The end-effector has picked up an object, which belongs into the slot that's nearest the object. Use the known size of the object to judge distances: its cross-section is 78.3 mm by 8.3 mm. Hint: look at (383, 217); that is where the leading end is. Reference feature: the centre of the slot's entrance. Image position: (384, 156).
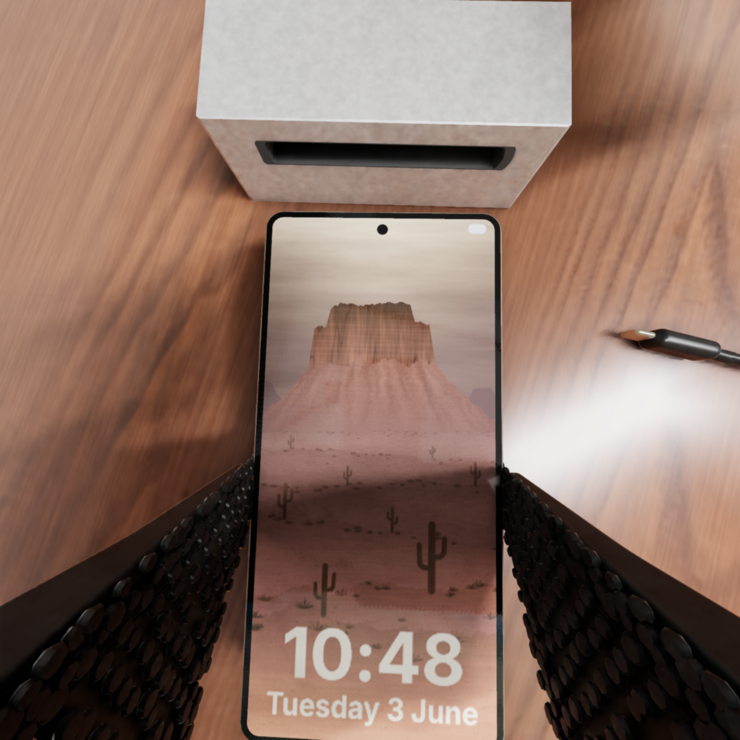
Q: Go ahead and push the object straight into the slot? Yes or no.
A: No. Move the object 2.3 mm closer to the camera. Then guide it straight in.
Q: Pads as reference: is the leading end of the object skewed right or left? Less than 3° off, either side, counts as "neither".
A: neither
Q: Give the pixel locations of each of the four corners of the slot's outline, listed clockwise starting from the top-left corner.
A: (263, 141), (507, 147), (495, 169), (273, 163)
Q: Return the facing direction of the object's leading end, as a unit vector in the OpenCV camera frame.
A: [0.03, -1.00, 0.07]
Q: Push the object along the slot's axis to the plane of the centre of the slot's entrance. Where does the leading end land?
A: (385, 161)
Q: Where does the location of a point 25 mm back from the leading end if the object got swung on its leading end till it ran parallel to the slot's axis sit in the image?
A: (380, 289)
